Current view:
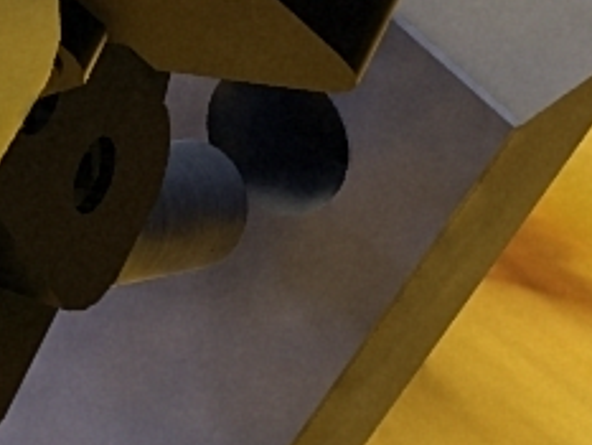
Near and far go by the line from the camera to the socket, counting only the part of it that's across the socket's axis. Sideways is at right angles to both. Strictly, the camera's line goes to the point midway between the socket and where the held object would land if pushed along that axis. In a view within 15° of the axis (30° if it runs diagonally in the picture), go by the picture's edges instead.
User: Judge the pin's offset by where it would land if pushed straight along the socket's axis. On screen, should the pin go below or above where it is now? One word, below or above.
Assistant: above
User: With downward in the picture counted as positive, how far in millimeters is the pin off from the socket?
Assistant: +0.8 mm
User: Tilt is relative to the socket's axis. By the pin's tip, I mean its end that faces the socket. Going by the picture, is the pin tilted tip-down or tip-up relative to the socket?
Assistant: tip-down
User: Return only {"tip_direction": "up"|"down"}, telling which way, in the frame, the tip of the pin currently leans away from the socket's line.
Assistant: {"tip_direction": "down"}
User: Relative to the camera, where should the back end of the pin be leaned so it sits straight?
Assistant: Away from the camera
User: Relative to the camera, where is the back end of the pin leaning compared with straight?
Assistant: Toward the camera
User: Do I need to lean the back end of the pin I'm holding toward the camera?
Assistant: No.
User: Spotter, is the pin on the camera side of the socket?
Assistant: No
